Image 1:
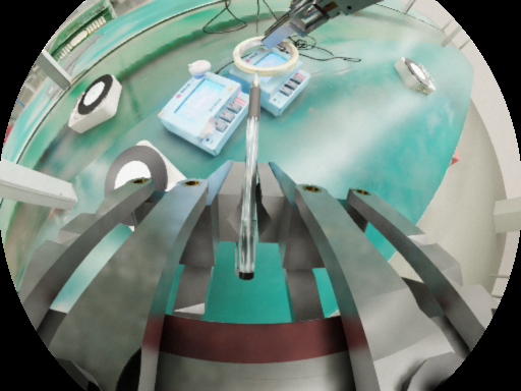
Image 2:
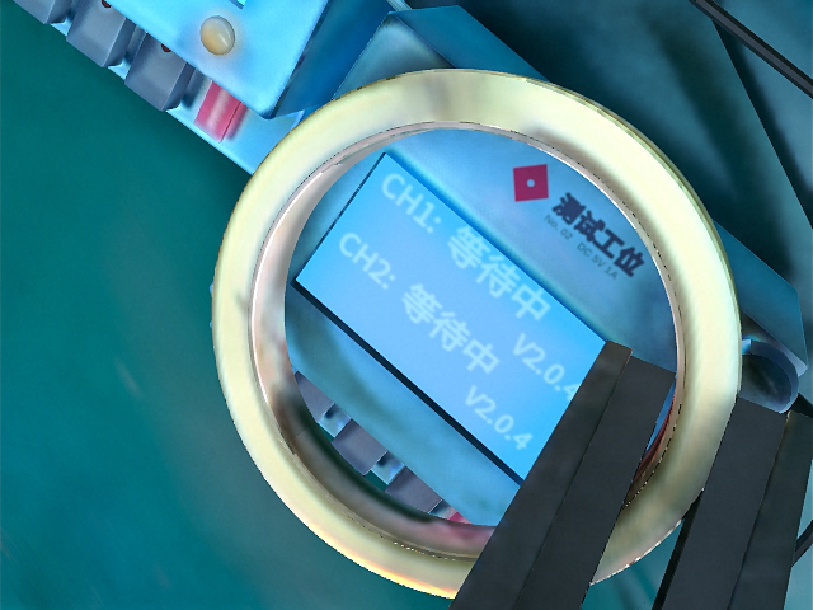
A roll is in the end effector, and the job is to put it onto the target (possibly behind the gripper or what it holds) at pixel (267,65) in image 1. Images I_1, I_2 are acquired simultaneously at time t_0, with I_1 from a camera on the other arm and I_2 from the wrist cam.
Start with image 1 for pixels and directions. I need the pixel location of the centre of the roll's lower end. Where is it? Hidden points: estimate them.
(265, 57)
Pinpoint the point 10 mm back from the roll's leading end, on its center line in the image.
(265, 52)
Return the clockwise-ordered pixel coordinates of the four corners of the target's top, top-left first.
(227, 72), (265, 44), (303, 62), (269, 93)
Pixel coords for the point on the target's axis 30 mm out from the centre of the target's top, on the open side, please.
(269, 50)
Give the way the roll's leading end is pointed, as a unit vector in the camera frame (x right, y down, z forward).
[0.04, 0.15, 0.99]
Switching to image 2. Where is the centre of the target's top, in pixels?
(472, 325)
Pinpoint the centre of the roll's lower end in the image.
(466, 335)
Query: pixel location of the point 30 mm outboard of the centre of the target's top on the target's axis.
(423, 387)
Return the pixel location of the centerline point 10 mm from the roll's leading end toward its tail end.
(450, 350)
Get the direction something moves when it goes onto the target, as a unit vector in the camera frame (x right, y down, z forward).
[0.35, -0.33, 0.88]
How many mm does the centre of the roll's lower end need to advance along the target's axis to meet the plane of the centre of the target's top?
14.3 mm
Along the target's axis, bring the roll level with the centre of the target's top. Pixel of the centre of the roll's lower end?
(487, 309)
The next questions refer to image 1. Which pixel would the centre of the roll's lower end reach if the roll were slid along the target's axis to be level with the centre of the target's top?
(264, 63)
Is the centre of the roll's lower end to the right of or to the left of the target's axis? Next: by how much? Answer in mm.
4.2 mm left
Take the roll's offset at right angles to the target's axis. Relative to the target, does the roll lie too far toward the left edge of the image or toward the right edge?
It lies too far toward the left edge.
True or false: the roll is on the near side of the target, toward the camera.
False
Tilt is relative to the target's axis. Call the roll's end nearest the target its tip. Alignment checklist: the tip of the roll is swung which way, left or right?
right
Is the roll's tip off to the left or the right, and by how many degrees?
The right, 7°
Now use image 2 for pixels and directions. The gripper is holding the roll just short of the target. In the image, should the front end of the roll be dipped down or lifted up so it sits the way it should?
up
